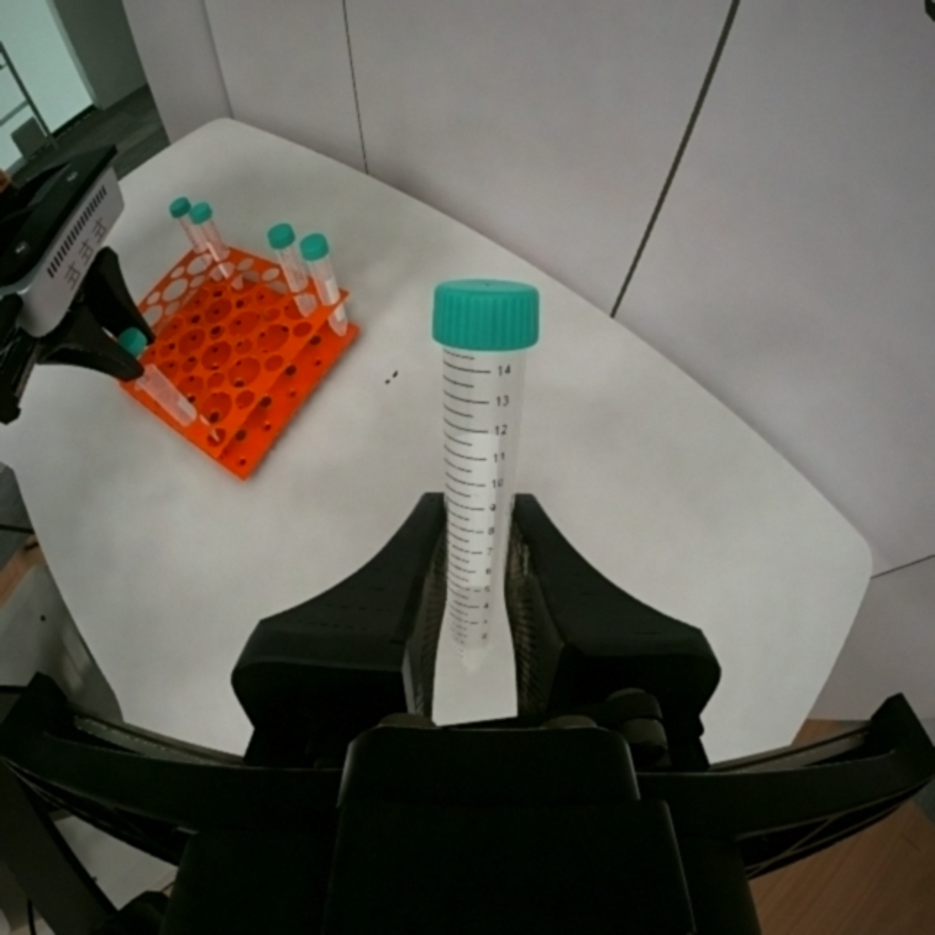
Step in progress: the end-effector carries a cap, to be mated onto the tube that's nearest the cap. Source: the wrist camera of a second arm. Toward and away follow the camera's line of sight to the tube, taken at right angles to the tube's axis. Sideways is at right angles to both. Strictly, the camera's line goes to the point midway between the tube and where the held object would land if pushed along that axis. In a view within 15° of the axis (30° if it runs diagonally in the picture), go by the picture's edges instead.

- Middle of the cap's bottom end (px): (134,348)
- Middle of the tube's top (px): (146,374)
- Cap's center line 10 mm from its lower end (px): (126,339)
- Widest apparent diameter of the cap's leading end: 32 px
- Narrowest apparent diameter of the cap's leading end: 18 px
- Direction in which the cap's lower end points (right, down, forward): [0.02, 0.37, 0.93]
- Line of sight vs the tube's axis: 50 degrees
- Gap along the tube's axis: 21 mm
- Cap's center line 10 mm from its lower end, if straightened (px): (126,340)
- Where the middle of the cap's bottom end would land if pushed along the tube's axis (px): (150,365)
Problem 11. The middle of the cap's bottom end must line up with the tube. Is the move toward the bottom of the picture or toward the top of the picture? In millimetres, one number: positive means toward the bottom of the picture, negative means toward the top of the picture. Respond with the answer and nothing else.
6
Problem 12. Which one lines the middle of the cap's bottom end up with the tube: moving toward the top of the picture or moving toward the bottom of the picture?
Down
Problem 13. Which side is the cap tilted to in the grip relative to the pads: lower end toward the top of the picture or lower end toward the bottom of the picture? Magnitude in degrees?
1 degree up
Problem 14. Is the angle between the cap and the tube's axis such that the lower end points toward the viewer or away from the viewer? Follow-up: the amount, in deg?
1 degree toward
